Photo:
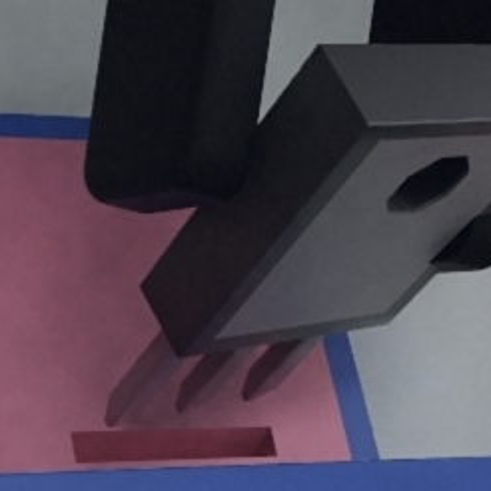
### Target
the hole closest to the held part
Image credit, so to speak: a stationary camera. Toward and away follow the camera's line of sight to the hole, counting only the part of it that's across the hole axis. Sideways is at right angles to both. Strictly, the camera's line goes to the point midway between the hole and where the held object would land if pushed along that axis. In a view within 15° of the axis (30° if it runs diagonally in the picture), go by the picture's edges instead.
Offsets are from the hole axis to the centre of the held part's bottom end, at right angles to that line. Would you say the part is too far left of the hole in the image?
Yes

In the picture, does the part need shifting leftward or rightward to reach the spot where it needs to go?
It needs shifting rightward.

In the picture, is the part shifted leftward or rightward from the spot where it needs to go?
It's shifted leftward.

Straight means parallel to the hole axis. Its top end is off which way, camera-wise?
Away from the camera.

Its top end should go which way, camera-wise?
Toward the camera.

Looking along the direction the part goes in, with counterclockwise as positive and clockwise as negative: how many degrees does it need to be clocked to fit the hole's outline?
-16.1°

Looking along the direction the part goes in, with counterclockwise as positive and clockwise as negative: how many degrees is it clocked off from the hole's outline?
16.1°

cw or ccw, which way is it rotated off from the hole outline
ccw

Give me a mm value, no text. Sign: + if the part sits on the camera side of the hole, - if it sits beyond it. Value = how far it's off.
-0.8

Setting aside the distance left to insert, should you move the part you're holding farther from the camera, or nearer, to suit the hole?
Nearer

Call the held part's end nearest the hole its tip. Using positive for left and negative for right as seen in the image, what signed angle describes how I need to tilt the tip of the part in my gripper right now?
-7.1°

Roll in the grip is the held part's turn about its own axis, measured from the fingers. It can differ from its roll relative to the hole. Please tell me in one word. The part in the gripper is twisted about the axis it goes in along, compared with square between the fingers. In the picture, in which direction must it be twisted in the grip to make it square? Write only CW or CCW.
CW

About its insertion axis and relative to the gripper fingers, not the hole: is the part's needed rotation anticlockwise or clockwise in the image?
clockwise

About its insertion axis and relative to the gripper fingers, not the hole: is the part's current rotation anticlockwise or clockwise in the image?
anticlockwise
